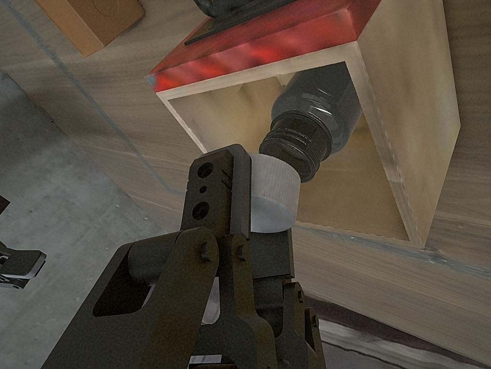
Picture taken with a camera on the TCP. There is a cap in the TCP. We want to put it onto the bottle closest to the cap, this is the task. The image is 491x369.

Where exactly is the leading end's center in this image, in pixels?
(258, 177)

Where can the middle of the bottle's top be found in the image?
(285, 163)

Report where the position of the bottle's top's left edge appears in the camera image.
(258, 146)

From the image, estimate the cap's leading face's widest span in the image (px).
85 px

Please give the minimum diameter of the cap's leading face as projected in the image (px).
43 px

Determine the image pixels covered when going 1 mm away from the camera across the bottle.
1.0

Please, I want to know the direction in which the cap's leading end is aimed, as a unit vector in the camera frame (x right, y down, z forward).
[0.18, -0.86, 0.48]

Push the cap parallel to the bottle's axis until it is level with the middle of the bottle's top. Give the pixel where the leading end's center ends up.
(284, 137)

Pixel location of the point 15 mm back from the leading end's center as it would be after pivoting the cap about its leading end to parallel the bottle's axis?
(241, 204)

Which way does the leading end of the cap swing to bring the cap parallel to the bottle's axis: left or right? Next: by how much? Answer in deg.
Right, 19 deg

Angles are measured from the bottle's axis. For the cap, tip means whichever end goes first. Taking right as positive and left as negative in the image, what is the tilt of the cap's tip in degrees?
-19°

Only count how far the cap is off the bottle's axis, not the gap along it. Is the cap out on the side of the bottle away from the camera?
No
